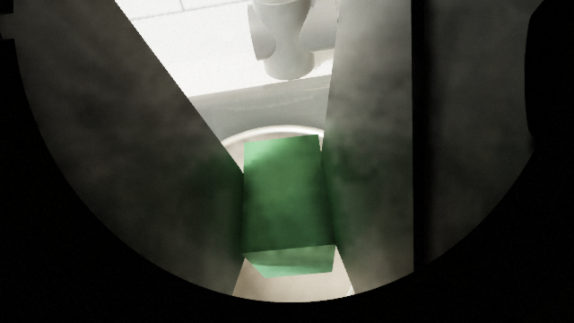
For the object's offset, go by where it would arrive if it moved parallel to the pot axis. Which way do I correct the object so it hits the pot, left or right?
left
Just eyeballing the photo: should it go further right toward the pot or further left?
It should go further left.
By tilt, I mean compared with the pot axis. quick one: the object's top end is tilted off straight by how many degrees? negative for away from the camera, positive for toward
+4°
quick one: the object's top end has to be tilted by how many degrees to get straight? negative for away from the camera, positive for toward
-4°
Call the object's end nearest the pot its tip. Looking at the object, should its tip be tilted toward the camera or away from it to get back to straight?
toward
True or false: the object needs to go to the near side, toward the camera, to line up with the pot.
False
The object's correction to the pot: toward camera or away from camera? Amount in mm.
Away from camera, 11.4 mm.
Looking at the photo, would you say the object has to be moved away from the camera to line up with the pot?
Yes
